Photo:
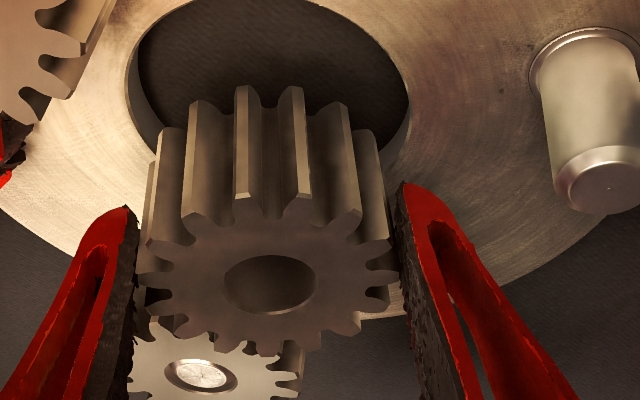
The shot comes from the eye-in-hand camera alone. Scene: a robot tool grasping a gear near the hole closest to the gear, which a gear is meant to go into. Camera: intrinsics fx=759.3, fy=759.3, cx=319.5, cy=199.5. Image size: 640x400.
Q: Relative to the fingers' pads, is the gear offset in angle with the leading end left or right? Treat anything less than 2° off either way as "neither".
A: neither

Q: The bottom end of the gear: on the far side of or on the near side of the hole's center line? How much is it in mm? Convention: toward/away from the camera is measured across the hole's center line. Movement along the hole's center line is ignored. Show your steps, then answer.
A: Leading end at (267, 175), hole at (267, 115)
Gap along the axis ≈ 5.6 mm
Pushed straight in, it lands at (271, 153)
Its miss has a component of 36.6 px to the far side
Scale that way ≈ 3.84 px/mm
Offset = 36.6 / 3.84 = 9.5 mm
So: 9.5 mm to the far side

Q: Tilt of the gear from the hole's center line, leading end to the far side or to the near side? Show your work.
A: If it were straight, the gear would be seen about 48° from end-on
It's seen about 44° from end-on
Its back end leans 48 - 44 = 4° to the near side, so its leading end points to the far side
So: far side

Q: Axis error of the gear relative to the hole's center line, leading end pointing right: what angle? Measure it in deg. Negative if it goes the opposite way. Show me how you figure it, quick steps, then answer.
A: Leading end at (267, 175)
20 mm back along its center line: (269, 259)
If it were straight, that would be at (250, 263)
The difference has a component of 17.9 px right
At about 6.03 px/mm, that's 17.9 / 6.03 = 3.0 mm
Its back end leans asin(3.0 / 20) = 9° that way, so its leading end points left
So: -9

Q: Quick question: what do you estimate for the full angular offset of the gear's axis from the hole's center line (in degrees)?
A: 10
